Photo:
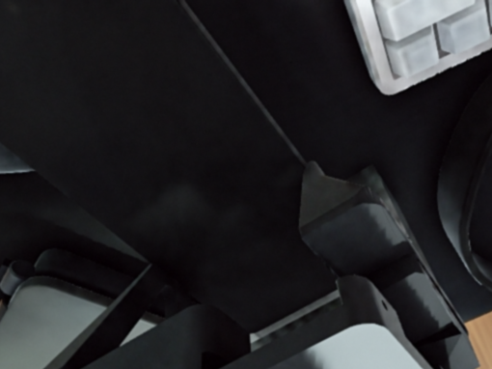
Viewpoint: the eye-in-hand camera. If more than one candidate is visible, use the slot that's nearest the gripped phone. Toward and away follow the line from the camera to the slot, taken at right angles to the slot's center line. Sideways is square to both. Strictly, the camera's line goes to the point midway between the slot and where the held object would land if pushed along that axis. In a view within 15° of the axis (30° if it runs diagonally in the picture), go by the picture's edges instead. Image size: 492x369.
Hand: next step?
It's lined up and straight, so push it straight in.

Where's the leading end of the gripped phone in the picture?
(308, 298)

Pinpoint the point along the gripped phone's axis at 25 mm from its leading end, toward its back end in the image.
(279, 268)

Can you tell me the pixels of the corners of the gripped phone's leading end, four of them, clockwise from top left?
(250, 322), (368, 258), (373, 271), (251, 336)

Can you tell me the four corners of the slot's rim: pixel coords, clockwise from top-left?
(243, 324), (380, 250), (388, 270), (244, 346)

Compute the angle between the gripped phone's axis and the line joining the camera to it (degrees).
48

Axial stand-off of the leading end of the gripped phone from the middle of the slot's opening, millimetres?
3 mm

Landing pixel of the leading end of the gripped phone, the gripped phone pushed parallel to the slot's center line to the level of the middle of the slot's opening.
(311, 301)
